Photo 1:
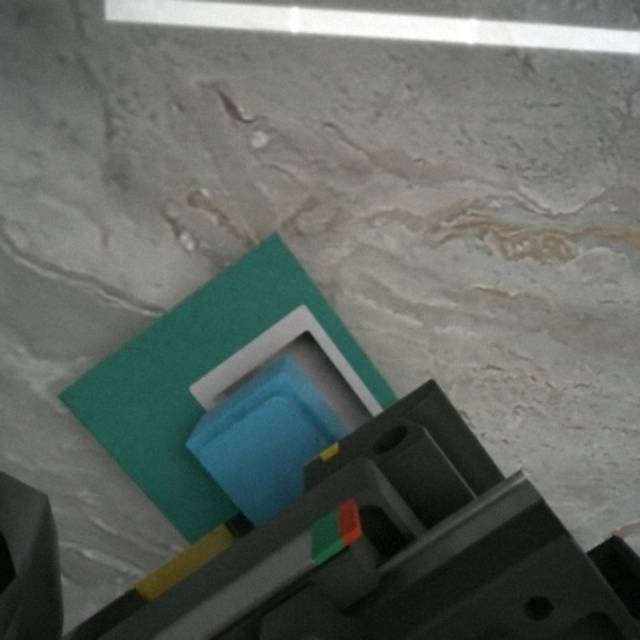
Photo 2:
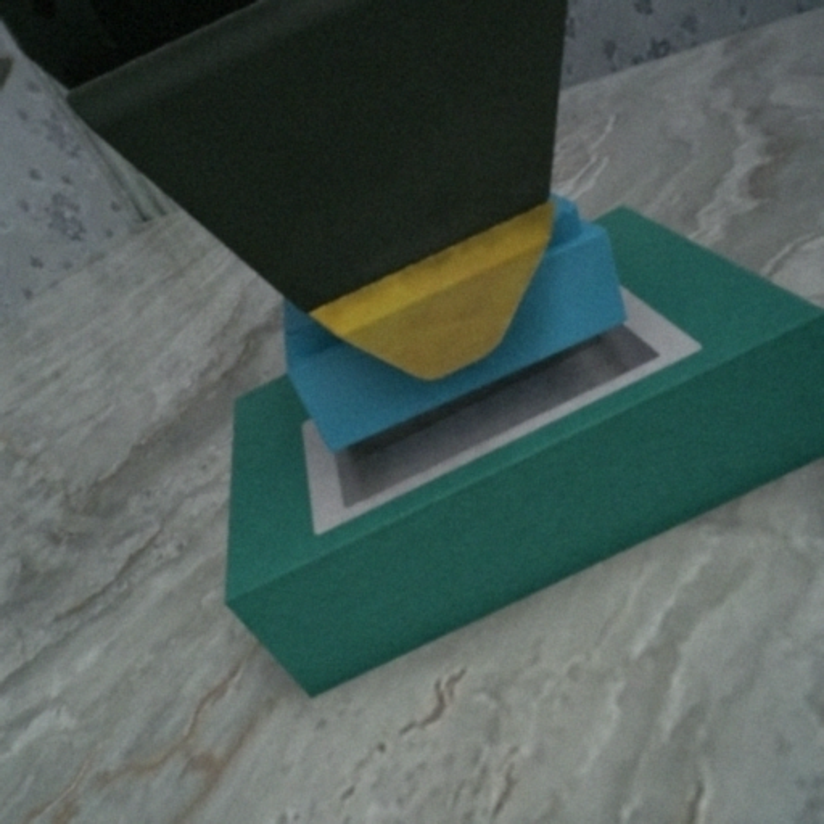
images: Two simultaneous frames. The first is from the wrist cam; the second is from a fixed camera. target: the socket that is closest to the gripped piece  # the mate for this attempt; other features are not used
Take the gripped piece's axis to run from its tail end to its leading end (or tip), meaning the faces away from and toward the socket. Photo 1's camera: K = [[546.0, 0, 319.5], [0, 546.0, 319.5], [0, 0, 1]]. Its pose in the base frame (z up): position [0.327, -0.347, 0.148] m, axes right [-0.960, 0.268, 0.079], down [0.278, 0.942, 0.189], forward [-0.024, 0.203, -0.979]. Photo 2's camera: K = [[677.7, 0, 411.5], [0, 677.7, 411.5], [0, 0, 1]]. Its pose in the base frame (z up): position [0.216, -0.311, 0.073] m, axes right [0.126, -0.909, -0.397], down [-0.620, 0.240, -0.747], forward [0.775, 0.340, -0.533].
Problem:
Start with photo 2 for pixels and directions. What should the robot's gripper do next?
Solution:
Swing the gripped piece's tail end 3° left and 4° to the near side, pivoting on its leading end. Move the gripped piece 6.0 mm to the near side. Then guide it straight in.
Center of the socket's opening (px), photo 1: (326, 449)
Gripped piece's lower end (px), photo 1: (311, 469)
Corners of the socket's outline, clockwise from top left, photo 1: (211, 398), (307, 328), (433, 496), (343, 559)
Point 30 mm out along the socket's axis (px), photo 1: (337, 499)
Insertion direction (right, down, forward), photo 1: [-0.08, -0.19, 0.98]
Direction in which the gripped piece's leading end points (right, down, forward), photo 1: [0.00, -0.18, 0.98]
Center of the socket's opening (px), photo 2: (475, 390)
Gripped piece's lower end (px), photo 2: (458, 357)
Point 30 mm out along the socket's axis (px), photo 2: (420, 268)
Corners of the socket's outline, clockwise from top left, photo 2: (327, 418), (585, 291), (661, 355), (344, 509)
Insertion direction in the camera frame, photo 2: [0.40, 0.75, 0.53]
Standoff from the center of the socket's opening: 5.7 mm
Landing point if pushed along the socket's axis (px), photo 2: (468, 377)
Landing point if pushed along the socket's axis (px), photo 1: (310, 460)

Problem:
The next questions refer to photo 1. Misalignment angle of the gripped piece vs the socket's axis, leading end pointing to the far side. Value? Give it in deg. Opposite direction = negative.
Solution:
1

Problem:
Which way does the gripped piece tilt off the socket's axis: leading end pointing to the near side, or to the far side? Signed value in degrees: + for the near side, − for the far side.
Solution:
-1
